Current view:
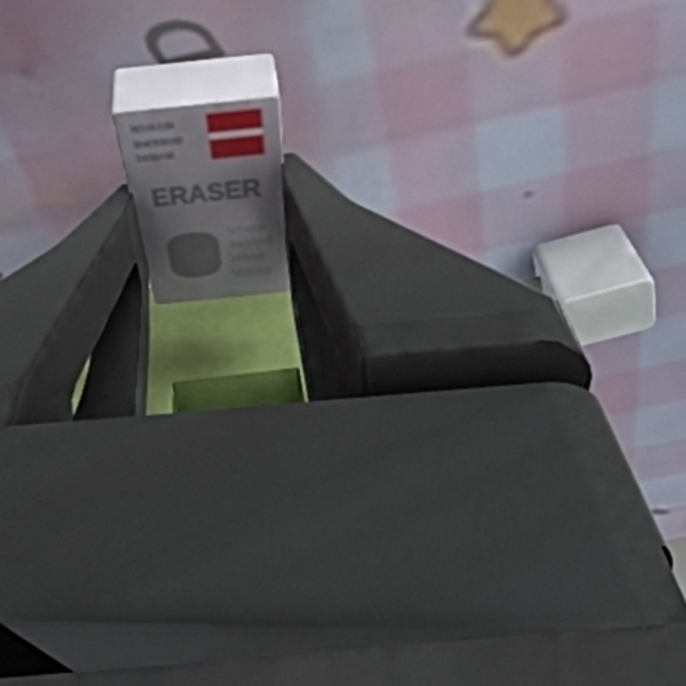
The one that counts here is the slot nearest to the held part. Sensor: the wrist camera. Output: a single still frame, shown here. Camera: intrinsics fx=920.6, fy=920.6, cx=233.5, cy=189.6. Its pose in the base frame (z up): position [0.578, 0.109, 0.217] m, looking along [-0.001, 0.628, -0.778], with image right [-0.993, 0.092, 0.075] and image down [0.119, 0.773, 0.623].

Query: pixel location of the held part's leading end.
x=221, y=276

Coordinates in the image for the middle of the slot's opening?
x=237, y=399

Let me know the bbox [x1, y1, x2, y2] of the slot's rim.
[171, 367, 307, 433]

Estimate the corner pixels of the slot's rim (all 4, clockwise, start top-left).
x=171, y=382, x=299, y=367, x=307, y=417, x=172, y=433

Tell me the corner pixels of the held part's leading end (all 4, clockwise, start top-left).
x=154, y=261, x=285, y=248, x=291, y=293, x=154, y=306

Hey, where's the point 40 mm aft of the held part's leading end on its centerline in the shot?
x=198, y=111

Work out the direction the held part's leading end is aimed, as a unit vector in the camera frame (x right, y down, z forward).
[0.08, 0.71, 0.70]

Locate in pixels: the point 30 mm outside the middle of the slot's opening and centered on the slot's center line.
x=223, y=296

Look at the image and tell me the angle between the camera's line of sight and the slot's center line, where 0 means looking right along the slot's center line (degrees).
38°

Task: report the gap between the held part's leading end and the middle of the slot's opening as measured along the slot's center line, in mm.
31.9 mm

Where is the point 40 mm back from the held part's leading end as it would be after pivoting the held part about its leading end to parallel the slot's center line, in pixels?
x=195, y=97

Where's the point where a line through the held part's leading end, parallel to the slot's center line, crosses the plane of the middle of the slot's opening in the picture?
x=236, y=386

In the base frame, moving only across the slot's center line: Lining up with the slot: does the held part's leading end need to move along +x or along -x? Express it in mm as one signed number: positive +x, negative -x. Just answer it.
0.0

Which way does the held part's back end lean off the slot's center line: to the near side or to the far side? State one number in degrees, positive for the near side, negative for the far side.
6

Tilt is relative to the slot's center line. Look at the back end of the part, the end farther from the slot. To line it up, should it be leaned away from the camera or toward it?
Away

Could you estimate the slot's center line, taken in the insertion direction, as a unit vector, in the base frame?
[0.00, 1.00, 0.00]

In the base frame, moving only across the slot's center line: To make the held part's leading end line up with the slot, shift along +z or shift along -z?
+z

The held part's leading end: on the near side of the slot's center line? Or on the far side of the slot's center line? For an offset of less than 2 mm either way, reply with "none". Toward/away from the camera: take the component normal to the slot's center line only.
Far side

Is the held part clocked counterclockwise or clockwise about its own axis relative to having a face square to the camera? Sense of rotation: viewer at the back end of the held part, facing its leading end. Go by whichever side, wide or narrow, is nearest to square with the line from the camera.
Clockwise

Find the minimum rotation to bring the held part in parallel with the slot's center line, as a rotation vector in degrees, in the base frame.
[6, 0, 0]

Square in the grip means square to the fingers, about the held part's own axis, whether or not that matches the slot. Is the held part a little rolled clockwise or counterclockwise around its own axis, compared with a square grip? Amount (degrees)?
Counterclockwise, 1°

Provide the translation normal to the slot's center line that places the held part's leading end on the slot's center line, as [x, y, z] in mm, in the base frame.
[0.0, 0.0, 3.4]
